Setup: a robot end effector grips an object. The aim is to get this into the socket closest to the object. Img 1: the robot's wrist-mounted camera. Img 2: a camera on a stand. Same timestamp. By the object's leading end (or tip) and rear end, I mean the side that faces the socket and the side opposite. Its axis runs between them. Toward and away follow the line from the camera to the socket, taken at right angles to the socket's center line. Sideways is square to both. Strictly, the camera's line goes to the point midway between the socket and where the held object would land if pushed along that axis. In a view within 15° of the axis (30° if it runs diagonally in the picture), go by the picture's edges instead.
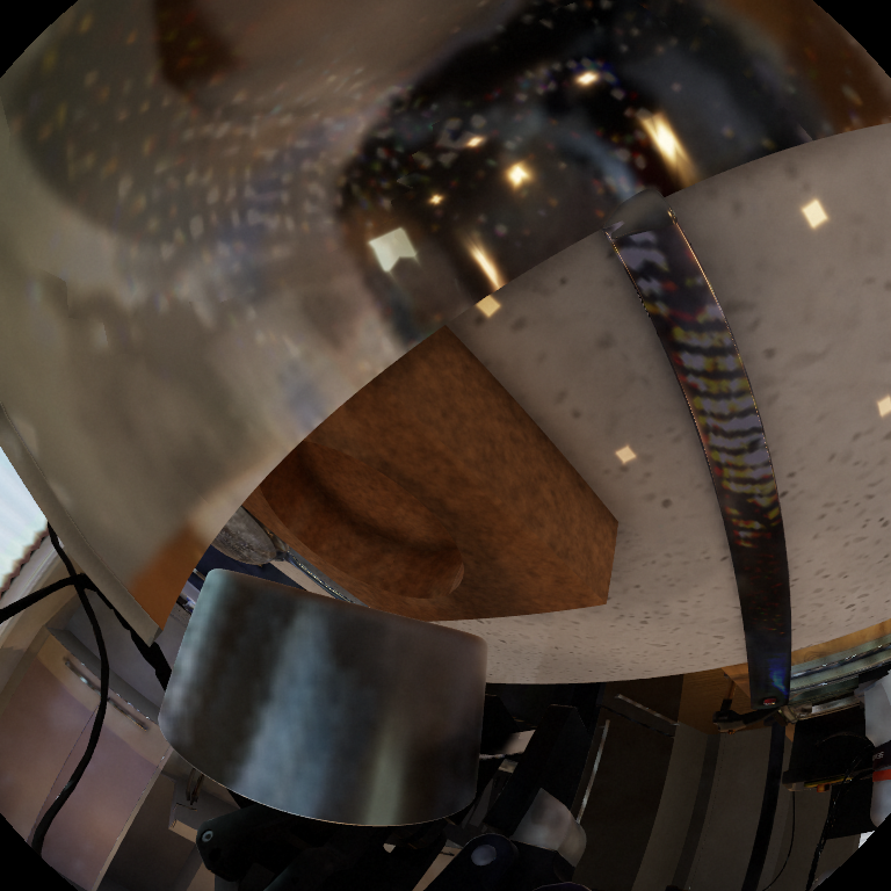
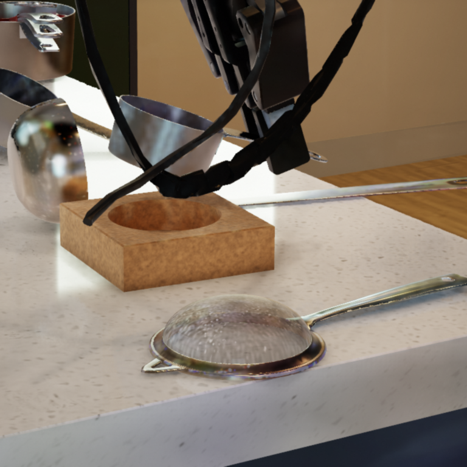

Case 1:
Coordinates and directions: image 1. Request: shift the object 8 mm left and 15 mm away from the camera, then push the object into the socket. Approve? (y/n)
No. Tilt the object's rear end 16° left and 9° towards the camera, pivoting on its leading end. Then make that move, and push it straight in.
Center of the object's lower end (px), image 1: (347, 613)
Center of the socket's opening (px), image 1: (351, 532)
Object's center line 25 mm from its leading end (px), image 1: (318, 742)
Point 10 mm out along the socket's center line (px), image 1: (330, 565)
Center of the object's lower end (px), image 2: (155, 164)
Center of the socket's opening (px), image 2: (165, 214)
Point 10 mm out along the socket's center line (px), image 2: (164, 195)
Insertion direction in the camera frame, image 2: [-0.01, 0.96, 0.29]
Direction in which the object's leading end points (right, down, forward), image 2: [-0.32, 0.93, 0.19]
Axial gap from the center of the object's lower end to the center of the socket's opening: 21 mm
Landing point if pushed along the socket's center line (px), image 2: (155, 205)
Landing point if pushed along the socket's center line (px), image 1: (397, 525)
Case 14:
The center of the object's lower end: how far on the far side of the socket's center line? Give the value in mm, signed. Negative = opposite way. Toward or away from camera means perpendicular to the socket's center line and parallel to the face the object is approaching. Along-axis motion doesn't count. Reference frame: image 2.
17
